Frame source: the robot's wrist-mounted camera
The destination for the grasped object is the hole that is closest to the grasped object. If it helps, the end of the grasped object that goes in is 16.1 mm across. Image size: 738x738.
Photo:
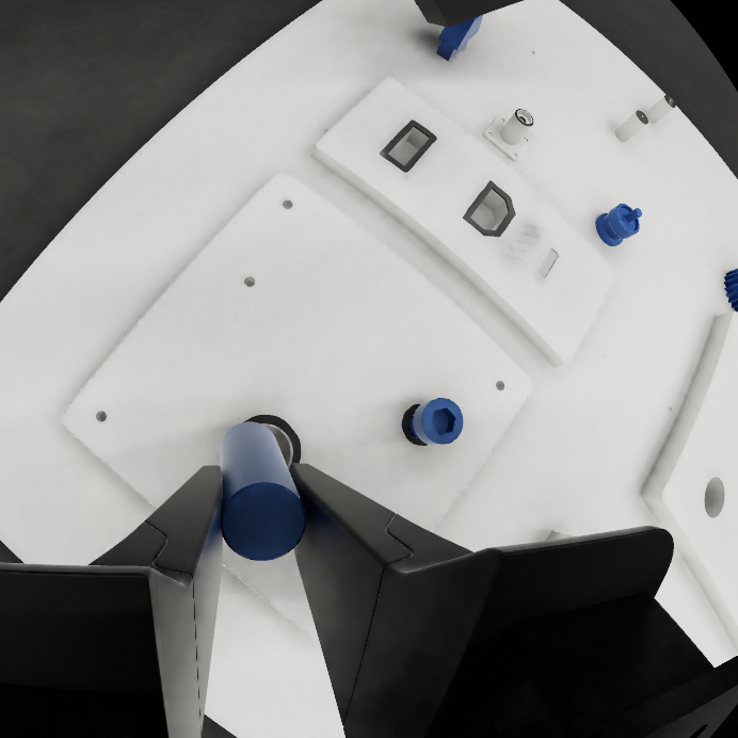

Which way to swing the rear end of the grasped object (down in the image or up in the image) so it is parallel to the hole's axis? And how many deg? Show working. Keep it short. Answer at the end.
Leading end at (249, 449)
30 mm back along its center line: (256, 486)
If it were straight, that would be at (251, 448)
The difference has a component of 37.4 px down in the image
At about 4.56 px/mm, that's 37.4 / 4.56 = 8.2 mm
Its rear end leans asin(8.2 / 30) = 16° that way, so its leading end points up in the image
=> 16 deg up
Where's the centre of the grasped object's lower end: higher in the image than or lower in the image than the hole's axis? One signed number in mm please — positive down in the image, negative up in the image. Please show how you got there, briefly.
Leading end at (249, 449), hole at (264, 452)
Gap along the axis ≈ 8.5 mm
Pushed straight in, it lands at (248, 449)
Its miss has a component of 3.1 px up in the image
Scale that way ≈ 3.4 px/mm
Offset = 3.1 / 3.4 = 0.9 mm
=> -0.9
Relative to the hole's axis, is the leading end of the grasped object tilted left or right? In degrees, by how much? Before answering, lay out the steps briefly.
Leading end at (249, 449)
30 mm back along its center line: (256, 486)
If it were straight, that would be at (251, 448)
The difference has a component of 5.3 px right
At about 4.56 px/mm, that's 5.3 / 4.56 = 1.2 mm
Its rear end leans asin(1.2 / 30) = 2° that way, so its leading end points left
=> 2 deg left
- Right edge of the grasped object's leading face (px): (277, 449)
